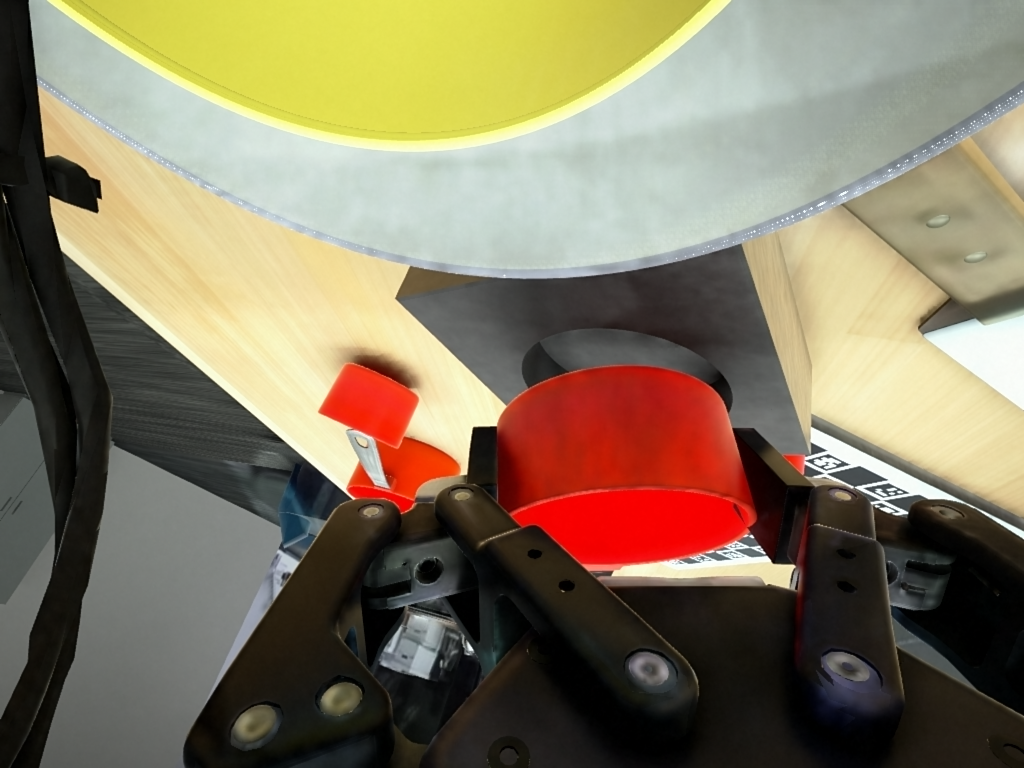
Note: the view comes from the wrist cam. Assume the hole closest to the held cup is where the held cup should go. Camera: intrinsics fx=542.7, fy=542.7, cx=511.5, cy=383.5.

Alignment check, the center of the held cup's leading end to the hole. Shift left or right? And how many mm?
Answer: 2.5 mm right

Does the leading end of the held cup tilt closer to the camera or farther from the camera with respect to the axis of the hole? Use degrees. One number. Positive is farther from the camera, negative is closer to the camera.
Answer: 3

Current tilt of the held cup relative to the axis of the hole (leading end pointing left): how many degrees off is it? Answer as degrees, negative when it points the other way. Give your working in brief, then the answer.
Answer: Leading end at x=607, y=423
30 mm back along its center line: x=617, y=515
If it were straight, that would be at x=587, y=513
The difference has a component of 29.5 px right
At about 3.54 px/mm, that's 29.5 / 3.54 = 8.3 mm
Its back end leans asin(8.3 / 30) = 16° that way, so its leading end points left
Answer: 16

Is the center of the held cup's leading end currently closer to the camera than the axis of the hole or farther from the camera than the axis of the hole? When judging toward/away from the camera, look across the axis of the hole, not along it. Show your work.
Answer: Leading end at x=607, y=423, hole at x=621, y=391
Gap along the axis ≈ 24.8 mm
Pushed straight in, it lands at x=621, y=358
Its miss has a component of 31.9 px closer to the camera
Scale that way ≈ 1.46 px/mm
Offset = 31.9 / 1.46 = 21.8 mm
Answer: Closer

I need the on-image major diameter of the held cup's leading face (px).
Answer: 224

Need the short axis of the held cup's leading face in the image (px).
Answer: 103

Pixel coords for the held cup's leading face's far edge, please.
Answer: x=599, y=467

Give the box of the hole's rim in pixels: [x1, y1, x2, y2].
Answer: [521, 328, 732, 438]

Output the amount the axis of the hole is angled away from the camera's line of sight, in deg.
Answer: 61

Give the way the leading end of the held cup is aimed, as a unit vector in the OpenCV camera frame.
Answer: [-0.01, -0.85, 0.53]

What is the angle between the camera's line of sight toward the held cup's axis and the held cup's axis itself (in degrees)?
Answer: 62
